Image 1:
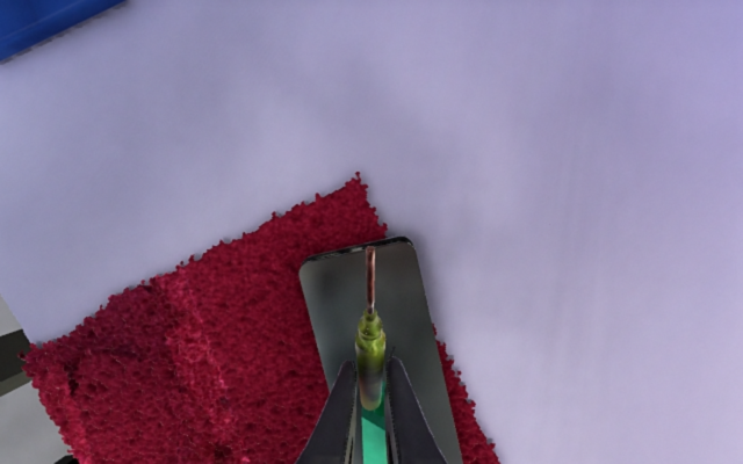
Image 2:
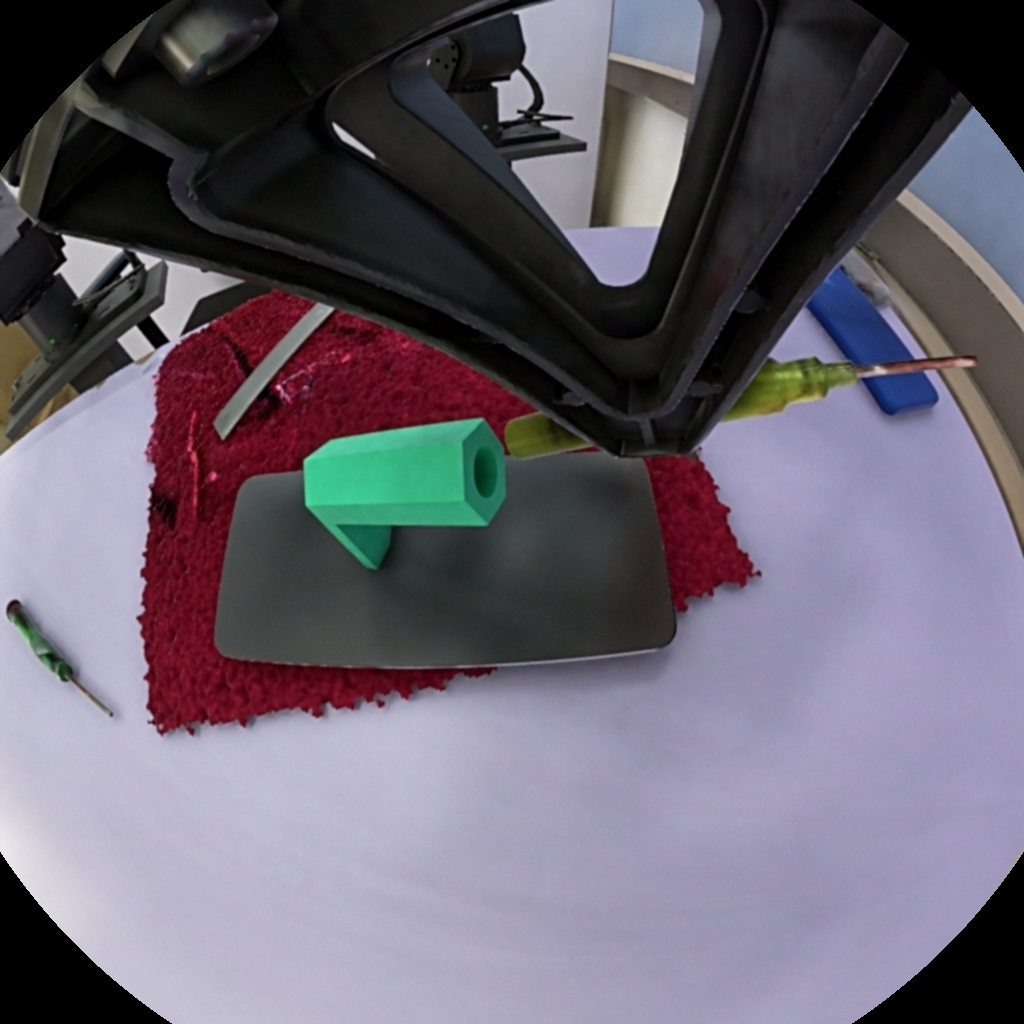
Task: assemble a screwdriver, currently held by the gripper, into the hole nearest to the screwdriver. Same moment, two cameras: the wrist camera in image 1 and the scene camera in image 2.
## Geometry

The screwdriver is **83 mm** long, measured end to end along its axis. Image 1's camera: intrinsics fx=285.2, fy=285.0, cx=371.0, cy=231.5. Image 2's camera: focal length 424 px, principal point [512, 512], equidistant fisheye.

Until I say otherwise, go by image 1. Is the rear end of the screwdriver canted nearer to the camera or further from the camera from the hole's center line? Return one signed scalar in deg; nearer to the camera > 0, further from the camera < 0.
+14
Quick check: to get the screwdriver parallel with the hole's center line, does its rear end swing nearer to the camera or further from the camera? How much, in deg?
14° further
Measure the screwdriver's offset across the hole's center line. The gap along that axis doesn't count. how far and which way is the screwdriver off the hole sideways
5 mm left
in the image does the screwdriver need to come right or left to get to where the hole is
right
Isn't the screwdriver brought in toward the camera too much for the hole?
Yes
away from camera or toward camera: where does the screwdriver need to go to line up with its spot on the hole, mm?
away from camera, 2 mm
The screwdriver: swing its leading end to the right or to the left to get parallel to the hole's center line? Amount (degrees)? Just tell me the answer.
1° right
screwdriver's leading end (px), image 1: [370, 399]
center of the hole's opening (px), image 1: [384, 404]
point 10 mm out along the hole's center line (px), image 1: [384, 388]
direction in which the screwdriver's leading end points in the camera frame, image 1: [0.00, 0.76, 0.65]
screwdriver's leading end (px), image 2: [516, 440]
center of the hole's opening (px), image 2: [486, 471]
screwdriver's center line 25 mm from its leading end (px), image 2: [641, 411]
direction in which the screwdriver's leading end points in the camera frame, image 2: [-0.80, 0.11, 0.58]
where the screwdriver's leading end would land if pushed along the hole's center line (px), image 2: [486, 442]
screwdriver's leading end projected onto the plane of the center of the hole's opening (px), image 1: [371, 409]
